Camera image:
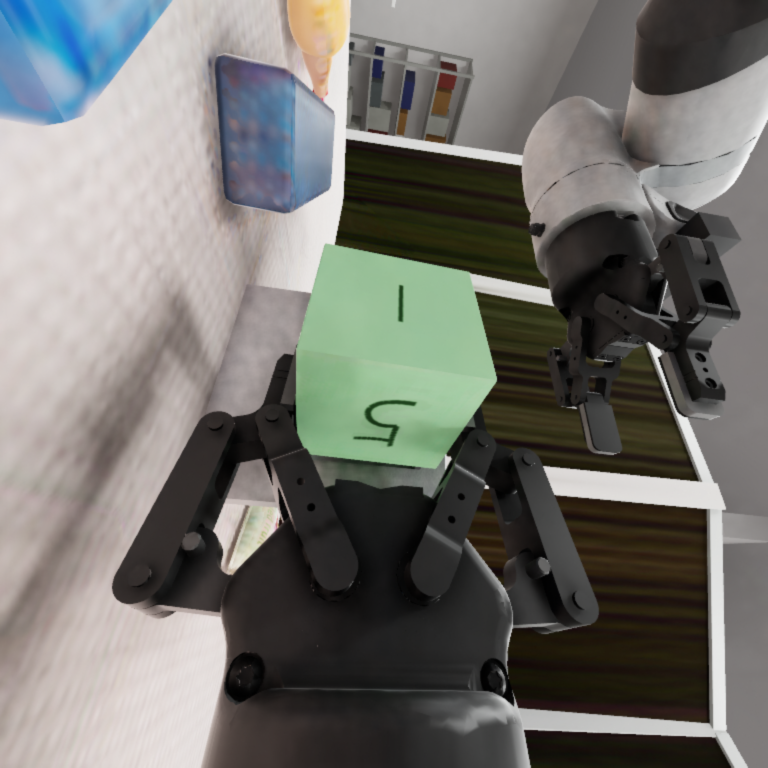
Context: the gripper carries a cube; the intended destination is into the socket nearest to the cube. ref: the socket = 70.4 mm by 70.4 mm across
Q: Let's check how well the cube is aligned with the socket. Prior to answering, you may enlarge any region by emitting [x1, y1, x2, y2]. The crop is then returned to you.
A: [190, 230, 520, 560]
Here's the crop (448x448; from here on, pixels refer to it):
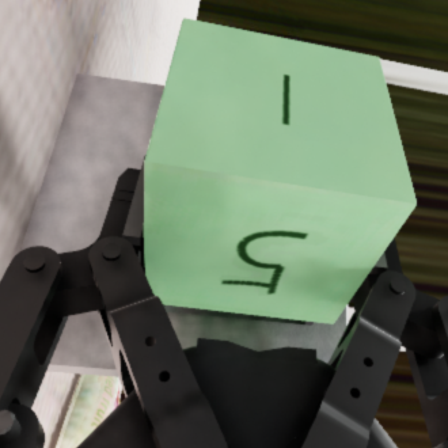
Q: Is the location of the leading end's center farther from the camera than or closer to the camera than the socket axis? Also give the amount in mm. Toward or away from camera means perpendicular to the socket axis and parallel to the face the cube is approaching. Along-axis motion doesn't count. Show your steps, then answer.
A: Leading end at (245, 236), socket at (233, 235)
Gap along the axis ≈ 10.7 mm
Pushed straight in, it lands at (242, 246)
Its miss has a component of 8.7 px closer to the camera
Scale that way ≈ 2.16 px/mm
Offset = 8.7 / 2.16 = 4.0 mm
Answer: Closer, 4.0 mm
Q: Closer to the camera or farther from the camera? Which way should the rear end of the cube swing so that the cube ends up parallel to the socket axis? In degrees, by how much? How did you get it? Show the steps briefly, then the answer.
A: Leading end at (245, 236)
50 mm back along its center line: (271, 146)
If it were straight, that would be at (261, 173)
The difference has a component of 31.5 px farther from the camera
At about 2.64 px/mm, that's 31.5 / 2.64 = 11.9 mm
Its rear end leans asin(11.9 / 50) = 14° that way, so its leading end points closer to the camera
Answer: Closer, 14 degrees
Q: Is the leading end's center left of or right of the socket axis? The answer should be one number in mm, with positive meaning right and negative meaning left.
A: 4.9
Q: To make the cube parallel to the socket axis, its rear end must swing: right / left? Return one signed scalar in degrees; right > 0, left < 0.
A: -2
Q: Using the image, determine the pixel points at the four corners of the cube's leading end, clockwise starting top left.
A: (172, 163), (322, 187), (334, 325), (142, 303)
